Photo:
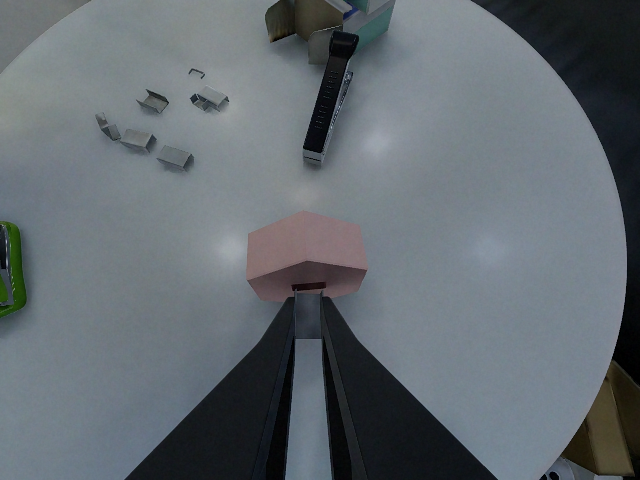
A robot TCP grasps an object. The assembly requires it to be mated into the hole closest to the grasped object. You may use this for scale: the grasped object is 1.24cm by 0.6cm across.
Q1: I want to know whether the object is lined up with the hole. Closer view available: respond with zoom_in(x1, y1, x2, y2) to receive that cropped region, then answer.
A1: zoom_in(250, 250, 350, 350)
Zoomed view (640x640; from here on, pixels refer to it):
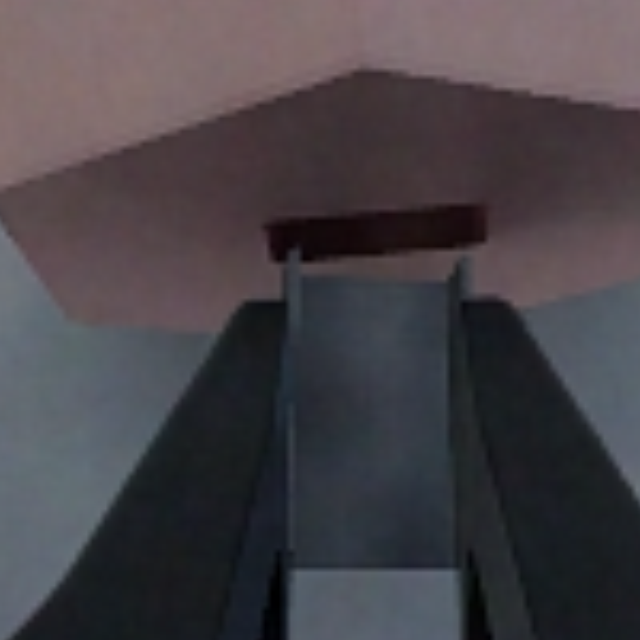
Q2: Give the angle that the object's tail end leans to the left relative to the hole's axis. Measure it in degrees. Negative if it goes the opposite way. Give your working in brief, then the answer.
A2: Leading end at (374, 266)
10 mm back along its center line: (375, 411)
If it were straight, that would be at (385, 411)
The difference has a component of 9.6 px to the left
At about 15.07 px/mm, that's 9.6 / 15.07 = 0.6 mm
Its tail end leans asin(0.6 / 10) = 3° that way, so its leading end points to the right
Final answer: 3
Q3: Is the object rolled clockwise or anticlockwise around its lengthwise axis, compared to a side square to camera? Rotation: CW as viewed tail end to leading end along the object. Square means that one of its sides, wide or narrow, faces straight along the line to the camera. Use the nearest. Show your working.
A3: Across its leading end, its midline runs from (285, 263) to (461, 269)
Square to the camera, that would run from (284, 268) to (463, 264)
So it's rolled about 10° clockwise
Final answer: clockwise
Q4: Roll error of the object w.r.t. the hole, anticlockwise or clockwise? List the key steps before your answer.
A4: Across its leading end, its midline runs from (285, 263) to (461, 269)
Matched to the hole, that would run from (284, 269) to (463, 263)
So it's rolled about 11° clockwise
Final answer: clockwise
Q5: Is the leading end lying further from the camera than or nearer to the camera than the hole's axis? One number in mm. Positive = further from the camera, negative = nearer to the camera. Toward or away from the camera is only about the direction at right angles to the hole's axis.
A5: -0.3
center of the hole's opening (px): (378, 234)
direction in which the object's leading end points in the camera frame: [-0.03, -0.86, 0.51]
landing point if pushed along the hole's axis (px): (371, 233)
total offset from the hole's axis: 0.5 mm
